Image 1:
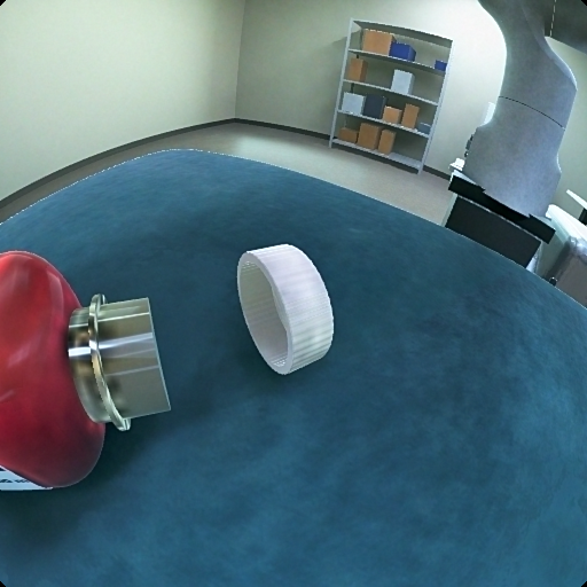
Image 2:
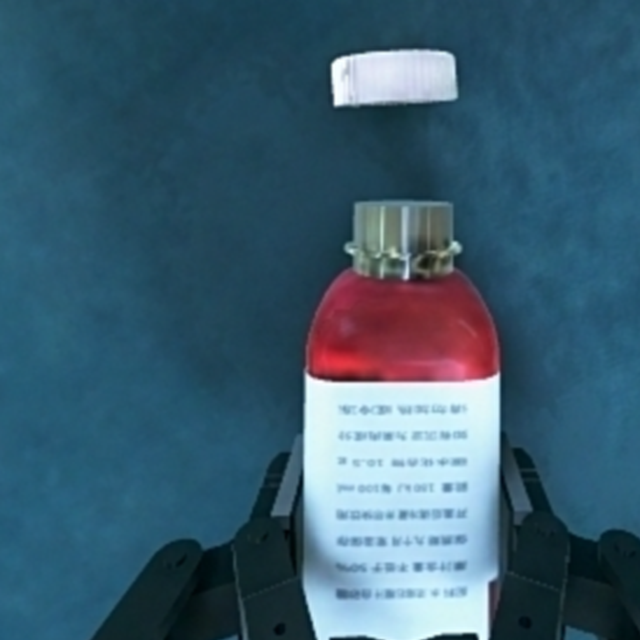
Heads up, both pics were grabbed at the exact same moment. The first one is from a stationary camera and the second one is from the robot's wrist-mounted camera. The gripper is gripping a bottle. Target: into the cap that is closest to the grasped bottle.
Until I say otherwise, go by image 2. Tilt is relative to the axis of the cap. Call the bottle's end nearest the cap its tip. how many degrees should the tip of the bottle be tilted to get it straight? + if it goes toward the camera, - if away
+7°
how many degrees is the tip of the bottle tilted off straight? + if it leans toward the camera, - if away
-7°
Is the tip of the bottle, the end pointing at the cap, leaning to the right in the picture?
Yes
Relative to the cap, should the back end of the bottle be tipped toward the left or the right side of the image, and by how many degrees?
Toward the right side, 4 degrees
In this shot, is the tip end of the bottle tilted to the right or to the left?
It's tilted to the right.
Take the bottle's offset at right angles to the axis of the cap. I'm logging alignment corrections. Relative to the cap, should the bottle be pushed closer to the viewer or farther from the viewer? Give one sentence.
It should be pushed closer to the viewer.
